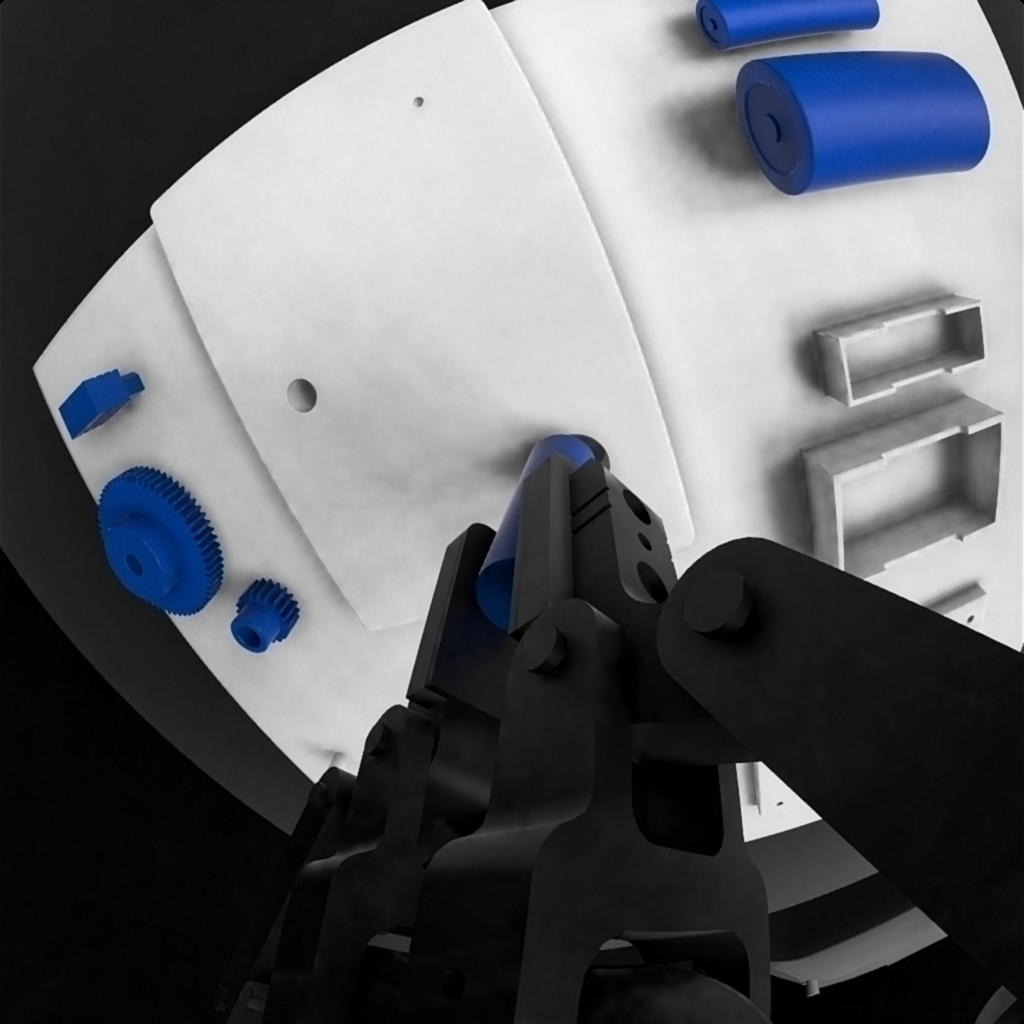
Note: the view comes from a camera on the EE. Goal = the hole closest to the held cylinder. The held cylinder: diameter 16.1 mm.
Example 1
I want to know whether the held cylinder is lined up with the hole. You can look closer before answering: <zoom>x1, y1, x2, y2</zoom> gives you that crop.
<zoom>490, 370, 650, 530</zoom>
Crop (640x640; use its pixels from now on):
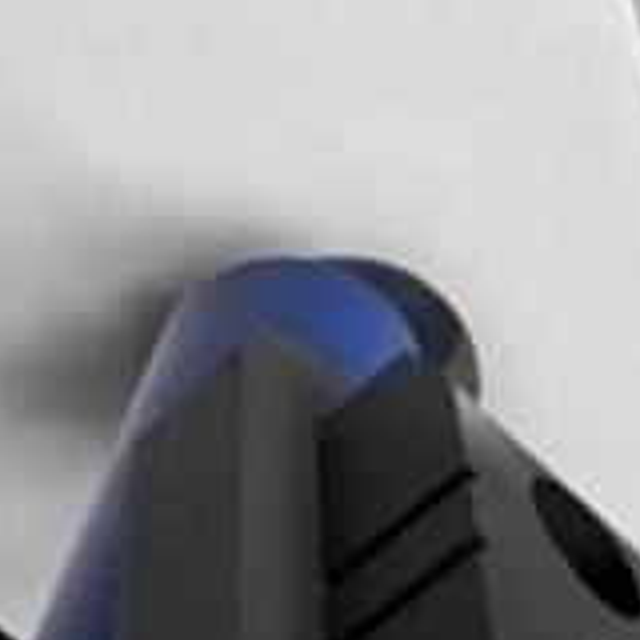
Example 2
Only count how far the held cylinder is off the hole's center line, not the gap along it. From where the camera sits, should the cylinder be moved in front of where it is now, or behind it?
behind
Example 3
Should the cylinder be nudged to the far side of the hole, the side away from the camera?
Yes
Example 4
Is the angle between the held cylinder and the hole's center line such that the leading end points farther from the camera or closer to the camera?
closer
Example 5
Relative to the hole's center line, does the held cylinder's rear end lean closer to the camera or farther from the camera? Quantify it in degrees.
3.8 deg farther
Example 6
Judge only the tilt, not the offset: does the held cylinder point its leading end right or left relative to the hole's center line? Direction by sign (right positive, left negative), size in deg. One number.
6.1
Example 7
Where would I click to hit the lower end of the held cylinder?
(290, 380)
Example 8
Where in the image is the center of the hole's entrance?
(341, 389)
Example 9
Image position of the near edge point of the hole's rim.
(341, 257)
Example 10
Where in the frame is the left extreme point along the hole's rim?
(202, 389)
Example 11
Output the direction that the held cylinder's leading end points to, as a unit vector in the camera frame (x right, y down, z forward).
[0.21, -0.51, 0.84]
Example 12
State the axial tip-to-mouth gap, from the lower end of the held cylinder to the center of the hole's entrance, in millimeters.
3.4
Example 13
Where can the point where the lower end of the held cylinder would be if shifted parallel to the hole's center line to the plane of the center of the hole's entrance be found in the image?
(291, 359)
